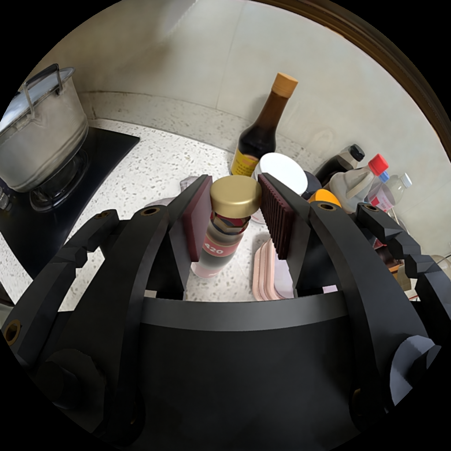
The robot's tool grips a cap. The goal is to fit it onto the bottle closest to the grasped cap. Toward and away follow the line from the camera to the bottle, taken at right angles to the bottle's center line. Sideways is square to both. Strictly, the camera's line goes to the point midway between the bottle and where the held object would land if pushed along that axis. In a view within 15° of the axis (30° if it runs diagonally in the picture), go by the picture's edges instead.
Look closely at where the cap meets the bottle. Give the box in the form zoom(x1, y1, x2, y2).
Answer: zoom(200, 150, 300, 250)
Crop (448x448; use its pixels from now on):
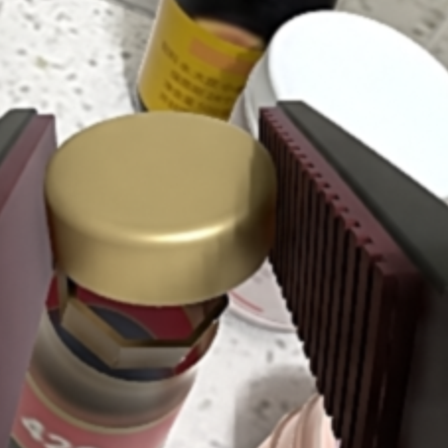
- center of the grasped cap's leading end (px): (161, 231)
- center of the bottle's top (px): (147, 272)
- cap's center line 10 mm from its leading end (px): (159, 175)
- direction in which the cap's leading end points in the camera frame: [0.06, 0.70, 0.71]
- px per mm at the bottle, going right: 6.3
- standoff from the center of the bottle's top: 9.4 mm
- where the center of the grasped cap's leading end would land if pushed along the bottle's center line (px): (146, 261)
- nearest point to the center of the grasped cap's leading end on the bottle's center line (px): (163, 241)
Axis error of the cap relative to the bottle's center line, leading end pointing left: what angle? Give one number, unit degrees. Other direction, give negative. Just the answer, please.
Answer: -22
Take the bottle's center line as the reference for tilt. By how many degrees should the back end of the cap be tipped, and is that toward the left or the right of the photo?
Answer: 22°, toward the right.
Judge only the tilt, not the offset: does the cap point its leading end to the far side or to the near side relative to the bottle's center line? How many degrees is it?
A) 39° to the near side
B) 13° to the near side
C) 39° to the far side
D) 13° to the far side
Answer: B
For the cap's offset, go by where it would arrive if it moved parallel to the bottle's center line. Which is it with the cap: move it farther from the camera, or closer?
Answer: Move it closer to the camera, 1.6 mm.
